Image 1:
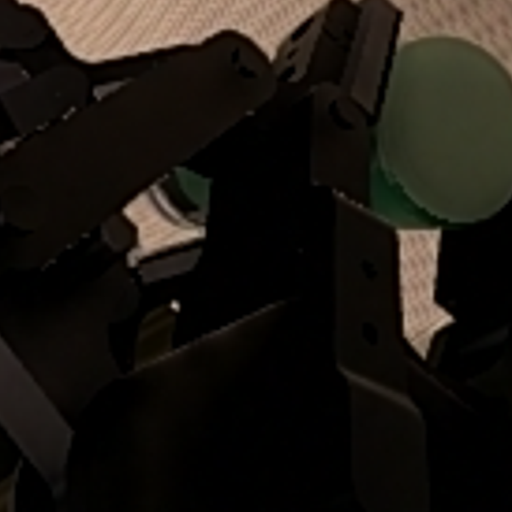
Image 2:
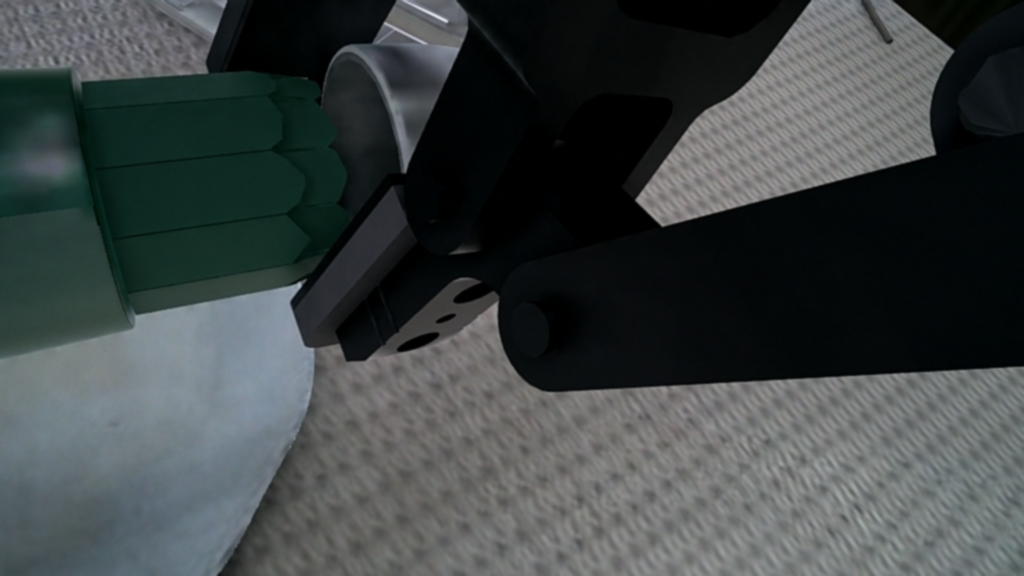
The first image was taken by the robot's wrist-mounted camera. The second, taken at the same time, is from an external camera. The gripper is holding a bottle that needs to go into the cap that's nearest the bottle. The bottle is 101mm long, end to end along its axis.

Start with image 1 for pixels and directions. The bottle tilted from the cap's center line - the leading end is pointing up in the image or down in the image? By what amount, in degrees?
Up, 3.1°

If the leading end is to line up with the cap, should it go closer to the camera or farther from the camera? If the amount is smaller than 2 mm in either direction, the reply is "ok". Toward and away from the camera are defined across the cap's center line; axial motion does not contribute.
ok

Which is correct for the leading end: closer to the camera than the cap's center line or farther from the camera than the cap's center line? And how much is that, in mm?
0 mm

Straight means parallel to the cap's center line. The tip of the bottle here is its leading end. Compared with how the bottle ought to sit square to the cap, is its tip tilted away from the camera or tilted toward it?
Toward it

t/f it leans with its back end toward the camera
false

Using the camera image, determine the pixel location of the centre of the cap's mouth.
(215, 161)

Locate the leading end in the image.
(223, 159)

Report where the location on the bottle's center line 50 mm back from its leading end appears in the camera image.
(317, 147)

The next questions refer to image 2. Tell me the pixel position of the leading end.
(326, 174)

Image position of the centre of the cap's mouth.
(360, 169)

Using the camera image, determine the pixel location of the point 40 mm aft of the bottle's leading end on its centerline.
(35, 211)

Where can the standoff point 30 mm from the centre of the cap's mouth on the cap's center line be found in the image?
(161, 194)

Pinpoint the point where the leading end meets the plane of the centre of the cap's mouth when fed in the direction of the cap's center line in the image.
(359, 169)

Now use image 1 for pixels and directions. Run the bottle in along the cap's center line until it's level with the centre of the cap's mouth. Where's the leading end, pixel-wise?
(216, 161)

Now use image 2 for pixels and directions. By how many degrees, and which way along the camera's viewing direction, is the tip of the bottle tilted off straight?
5.8° toward the camera
